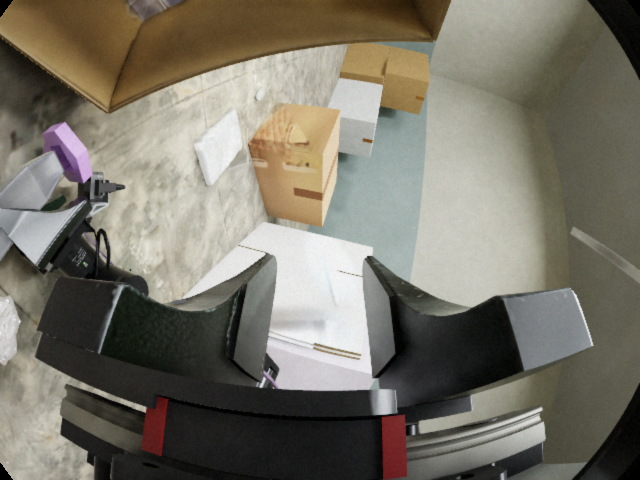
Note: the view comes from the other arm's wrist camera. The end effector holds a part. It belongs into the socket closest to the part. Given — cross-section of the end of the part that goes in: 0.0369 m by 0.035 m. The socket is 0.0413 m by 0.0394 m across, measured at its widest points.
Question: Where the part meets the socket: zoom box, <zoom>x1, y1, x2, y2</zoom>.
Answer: <zoom>0, 100, 110, 210</zoom>
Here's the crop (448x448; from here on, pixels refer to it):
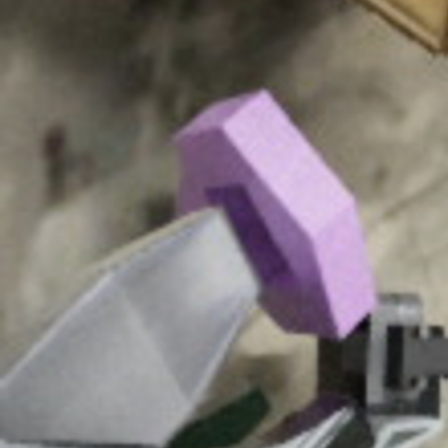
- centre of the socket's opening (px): (251, 239)
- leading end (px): (226, 250)
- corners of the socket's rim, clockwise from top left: (202, 189), (244, 183), (305, 291), (259, 288)
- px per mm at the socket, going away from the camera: 1.0
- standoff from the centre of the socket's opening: 9.9 mm
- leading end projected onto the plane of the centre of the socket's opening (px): (248, 229)
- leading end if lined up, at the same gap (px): (230, 260)
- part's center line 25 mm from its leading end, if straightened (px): (171, 306)
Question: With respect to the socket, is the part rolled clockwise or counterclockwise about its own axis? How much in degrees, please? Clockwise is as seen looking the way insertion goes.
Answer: 2° counterclockwise
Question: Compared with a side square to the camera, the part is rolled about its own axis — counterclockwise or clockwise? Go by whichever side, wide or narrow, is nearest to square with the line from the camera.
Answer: clockwise
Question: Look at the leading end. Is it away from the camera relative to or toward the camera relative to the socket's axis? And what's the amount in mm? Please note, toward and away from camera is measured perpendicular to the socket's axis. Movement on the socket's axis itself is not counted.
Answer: Unclear from this view: probably between 13.0 mm toward and 4.0 mm away. I'd look again from closer, or from another side.
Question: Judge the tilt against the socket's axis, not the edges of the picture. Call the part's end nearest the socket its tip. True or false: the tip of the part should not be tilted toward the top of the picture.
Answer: False
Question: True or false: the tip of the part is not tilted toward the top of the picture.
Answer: True
